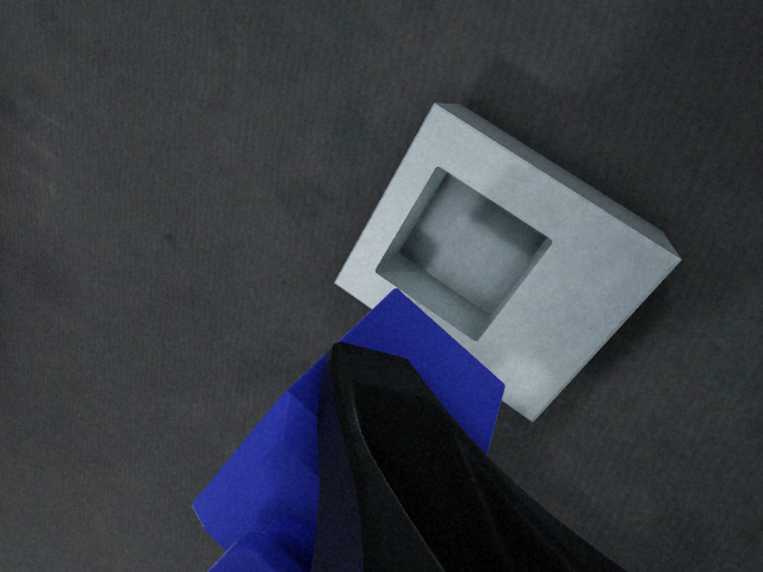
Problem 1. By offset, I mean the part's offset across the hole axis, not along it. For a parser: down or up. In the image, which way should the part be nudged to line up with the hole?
up
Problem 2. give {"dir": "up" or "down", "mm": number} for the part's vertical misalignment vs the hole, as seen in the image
{"dir": "down", "mm": 32.8}
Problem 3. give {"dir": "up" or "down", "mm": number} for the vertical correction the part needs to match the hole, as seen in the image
{"dir": "up", "mm": 32.8}
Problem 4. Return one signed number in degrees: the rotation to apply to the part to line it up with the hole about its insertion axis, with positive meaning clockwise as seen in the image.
-7.8
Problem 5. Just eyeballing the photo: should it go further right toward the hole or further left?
It should go further right.
